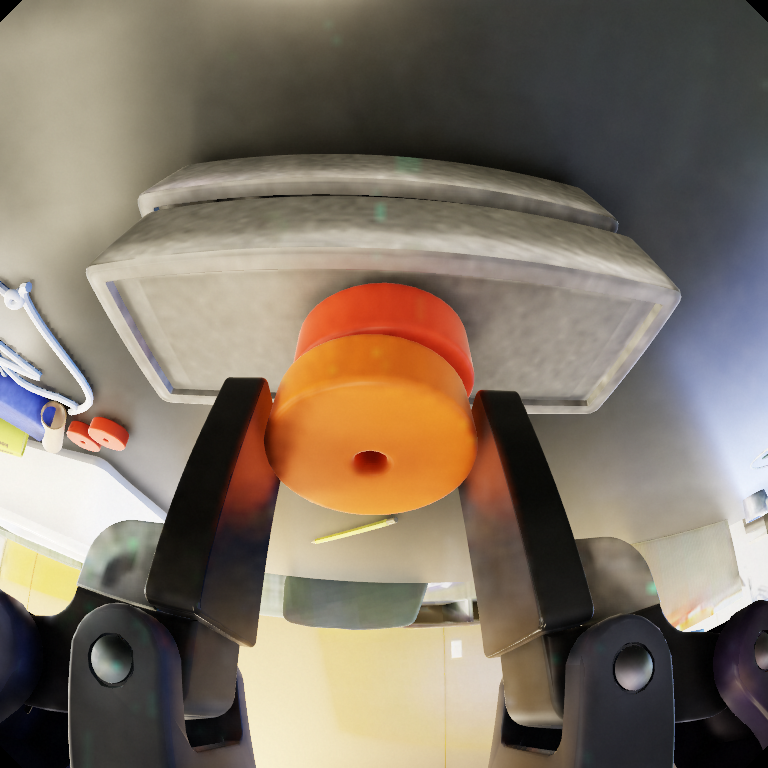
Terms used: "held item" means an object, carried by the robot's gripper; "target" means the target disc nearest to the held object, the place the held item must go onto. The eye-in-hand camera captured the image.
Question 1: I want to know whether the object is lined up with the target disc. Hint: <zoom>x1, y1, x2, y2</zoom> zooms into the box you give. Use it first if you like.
<zoom>130, 210, 490, 570</zoom>
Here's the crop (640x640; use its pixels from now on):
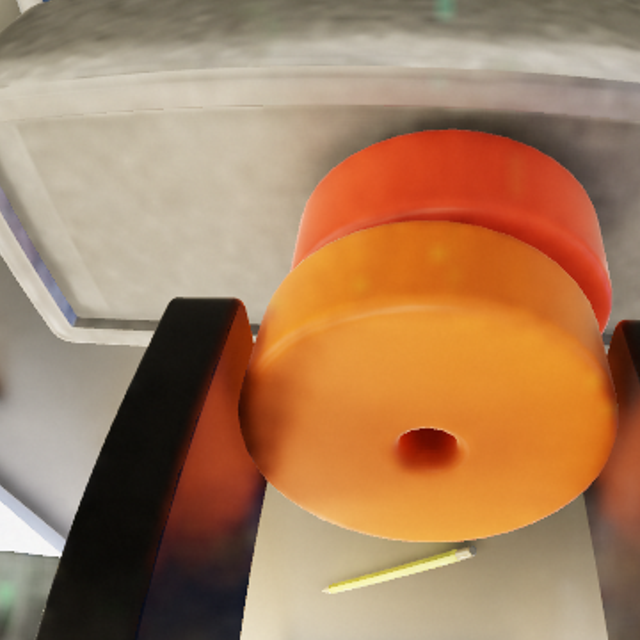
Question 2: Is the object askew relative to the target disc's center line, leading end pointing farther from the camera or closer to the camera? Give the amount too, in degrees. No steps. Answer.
13 degrees farther
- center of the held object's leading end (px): [429, 360]
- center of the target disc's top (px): [449, 327]
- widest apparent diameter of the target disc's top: 327 px
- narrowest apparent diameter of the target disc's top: 194 px
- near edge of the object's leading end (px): [431, 214]
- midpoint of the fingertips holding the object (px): [428, 377]
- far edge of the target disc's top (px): [446, 405]
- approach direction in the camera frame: [0.01, -0.80, 0.60]
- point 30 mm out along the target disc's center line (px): [446, 626]
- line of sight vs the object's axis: 45 degrees
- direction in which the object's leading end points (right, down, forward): [-0.01, -0.64, 0.77]
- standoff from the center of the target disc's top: 3.9 mm
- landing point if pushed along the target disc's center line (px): [430, 328]
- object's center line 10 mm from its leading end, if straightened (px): [427, 452]
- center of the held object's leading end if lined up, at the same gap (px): [448, 359]
